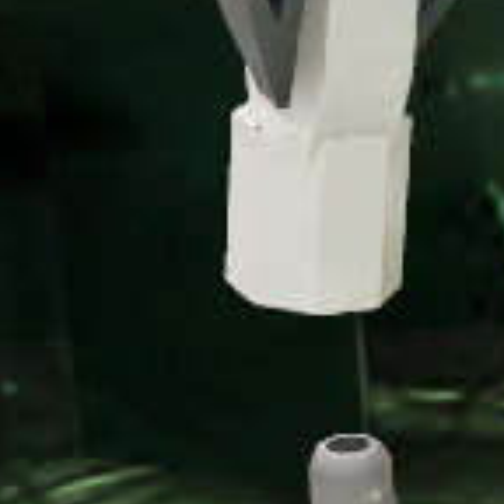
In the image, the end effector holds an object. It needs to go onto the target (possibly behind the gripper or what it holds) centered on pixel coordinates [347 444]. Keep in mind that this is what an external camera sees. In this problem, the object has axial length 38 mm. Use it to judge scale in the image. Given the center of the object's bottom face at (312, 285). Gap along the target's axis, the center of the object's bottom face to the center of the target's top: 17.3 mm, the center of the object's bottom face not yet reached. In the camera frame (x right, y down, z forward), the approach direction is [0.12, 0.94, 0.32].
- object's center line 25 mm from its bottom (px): (325, 42)
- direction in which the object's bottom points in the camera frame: [-0.01, 0.94, 0.34]
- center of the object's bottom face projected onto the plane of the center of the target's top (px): (326, 445)
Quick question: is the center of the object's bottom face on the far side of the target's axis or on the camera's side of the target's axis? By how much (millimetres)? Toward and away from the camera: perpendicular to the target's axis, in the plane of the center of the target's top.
0 mm
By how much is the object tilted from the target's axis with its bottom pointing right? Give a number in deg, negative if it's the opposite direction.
-7
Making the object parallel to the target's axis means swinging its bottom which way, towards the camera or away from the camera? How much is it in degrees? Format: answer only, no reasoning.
towards, 1°
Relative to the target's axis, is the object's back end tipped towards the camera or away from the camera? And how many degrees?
towards, 1°
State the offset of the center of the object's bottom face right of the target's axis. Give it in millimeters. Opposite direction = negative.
-2
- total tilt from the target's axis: 7°
